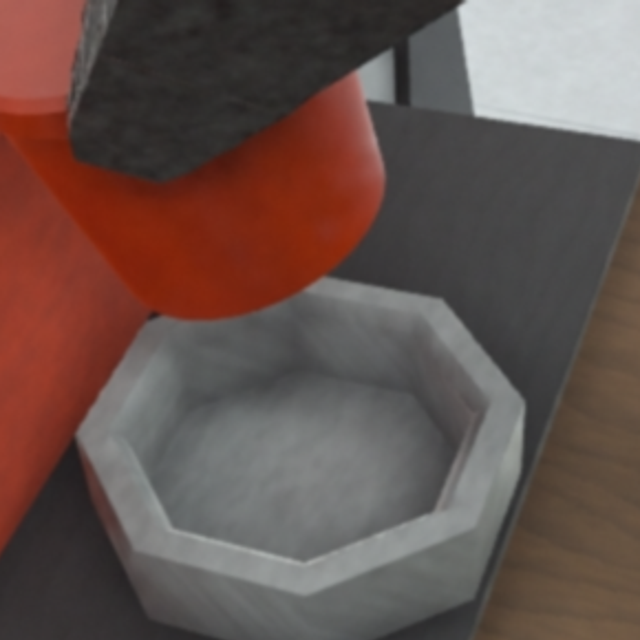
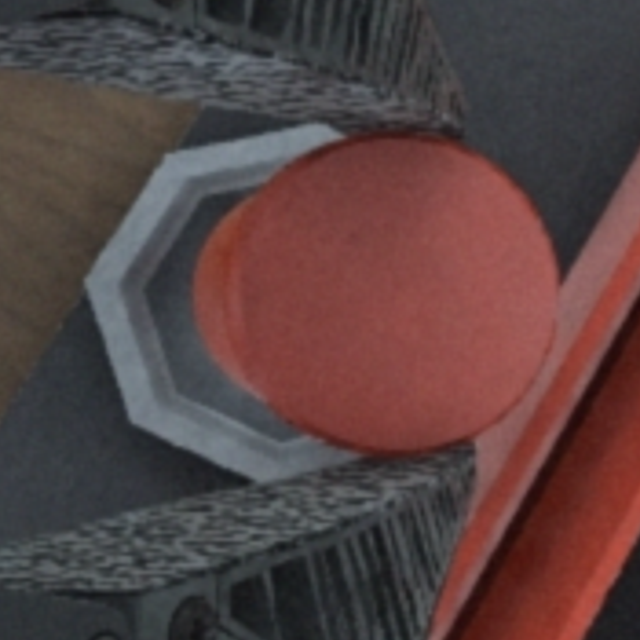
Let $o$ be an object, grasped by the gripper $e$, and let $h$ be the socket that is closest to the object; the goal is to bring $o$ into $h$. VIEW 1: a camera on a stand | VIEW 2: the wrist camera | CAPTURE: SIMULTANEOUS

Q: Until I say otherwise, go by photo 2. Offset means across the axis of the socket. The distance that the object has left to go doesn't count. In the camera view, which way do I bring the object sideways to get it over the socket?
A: To the left

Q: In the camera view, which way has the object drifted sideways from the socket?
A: To the right

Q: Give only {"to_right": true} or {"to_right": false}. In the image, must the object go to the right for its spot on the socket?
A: {"to_right": false}

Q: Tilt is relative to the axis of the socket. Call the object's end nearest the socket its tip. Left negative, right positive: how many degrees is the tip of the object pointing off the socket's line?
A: -17°

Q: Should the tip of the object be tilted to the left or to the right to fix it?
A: The tip should be tilted to the right.
